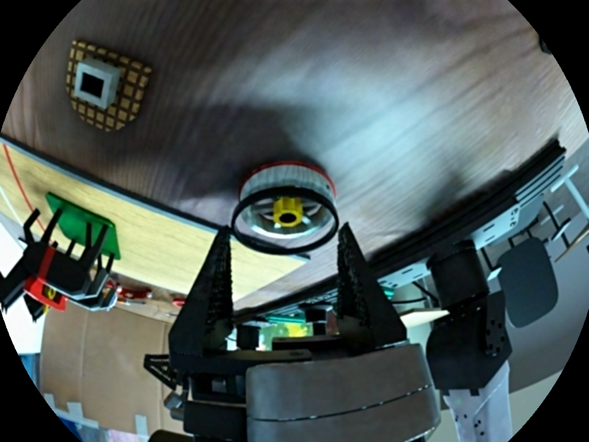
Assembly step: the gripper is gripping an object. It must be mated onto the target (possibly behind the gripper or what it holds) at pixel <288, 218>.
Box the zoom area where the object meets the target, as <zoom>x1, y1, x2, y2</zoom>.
<zoom>210, 120, 390, 300</zoom>
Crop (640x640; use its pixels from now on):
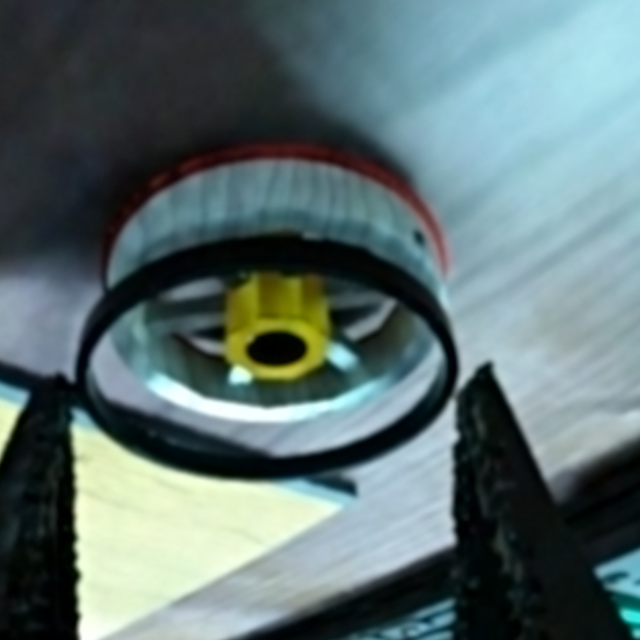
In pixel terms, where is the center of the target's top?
[277, 349]
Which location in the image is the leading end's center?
[266, 370]
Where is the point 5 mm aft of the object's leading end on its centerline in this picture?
[267, 392]
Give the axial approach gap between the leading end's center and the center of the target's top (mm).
1.6
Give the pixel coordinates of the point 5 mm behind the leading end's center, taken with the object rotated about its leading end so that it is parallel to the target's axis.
[267, 392]
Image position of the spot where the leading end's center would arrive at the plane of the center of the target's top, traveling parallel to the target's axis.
[266, 363]
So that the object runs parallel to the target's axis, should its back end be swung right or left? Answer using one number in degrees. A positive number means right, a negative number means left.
-1
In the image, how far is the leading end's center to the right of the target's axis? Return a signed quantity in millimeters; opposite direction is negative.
-2.2
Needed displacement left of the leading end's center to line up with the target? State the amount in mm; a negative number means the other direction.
-2.2
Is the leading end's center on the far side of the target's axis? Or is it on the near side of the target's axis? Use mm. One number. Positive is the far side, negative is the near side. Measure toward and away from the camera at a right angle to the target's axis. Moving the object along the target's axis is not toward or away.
4.3
